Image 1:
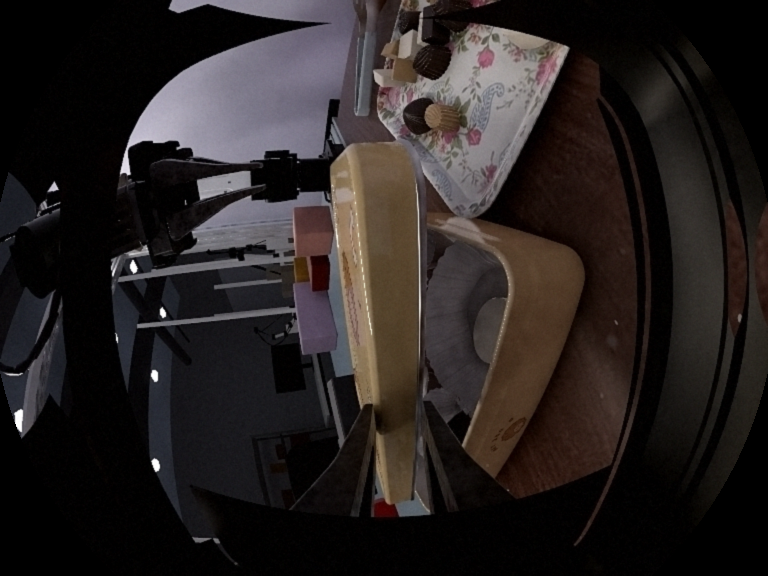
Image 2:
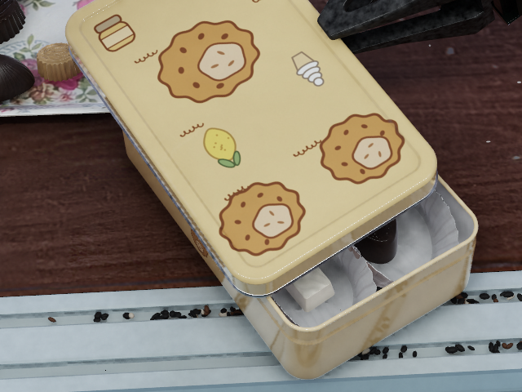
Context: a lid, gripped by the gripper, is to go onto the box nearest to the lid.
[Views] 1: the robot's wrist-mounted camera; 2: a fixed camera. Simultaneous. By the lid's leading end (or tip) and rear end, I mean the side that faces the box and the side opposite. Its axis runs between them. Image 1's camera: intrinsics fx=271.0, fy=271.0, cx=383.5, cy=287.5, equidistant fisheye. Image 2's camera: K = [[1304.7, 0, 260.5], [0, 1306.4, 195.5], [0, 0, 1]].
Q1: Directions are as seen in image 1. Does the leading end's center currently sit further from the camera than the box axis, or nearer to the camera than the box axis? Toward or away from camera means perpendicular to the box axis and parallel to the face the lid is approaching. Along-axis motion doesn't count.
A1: nearer
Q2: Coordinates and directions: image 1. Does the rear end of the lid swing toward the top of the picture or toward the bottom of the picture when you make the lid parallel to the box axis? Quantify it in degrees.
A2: down, 1°
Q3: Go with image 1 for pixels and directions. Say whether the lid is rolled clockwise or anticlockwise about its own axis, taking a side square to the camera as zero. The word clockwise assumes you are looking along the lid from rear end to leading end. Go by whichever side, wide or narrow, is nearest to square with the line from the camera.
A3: clockwise
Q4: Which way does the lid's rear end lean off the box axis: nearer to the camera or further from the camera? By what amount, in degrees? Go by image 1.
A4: further, 9°
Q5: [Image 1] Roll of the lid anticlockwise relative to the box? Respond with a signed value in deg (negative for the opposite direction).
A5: 0
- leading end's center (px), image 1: (384, 340)
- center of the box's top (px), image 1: (410, 382)
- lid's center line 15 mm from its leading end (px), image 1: (357, 345)
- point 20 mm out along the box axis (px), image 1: (379, 390)
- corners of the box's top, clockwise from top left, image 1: (383, 209), (520, 257), (430, 518), (376, 416)
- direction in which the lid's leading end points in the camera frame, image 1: [0.97, -0.14, 0.19]
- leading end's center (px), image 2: (246, 108)
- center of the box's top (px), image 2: (290, 155)
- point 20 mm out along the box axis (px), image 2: (289, 131)
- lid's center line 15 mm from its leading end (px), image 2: (243, 92)
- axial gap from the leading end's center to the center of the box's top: 15.1 mm
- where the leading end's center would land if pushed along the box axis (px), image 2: (247, 126)
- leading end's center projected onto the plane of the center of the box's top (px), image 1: (409, 336)
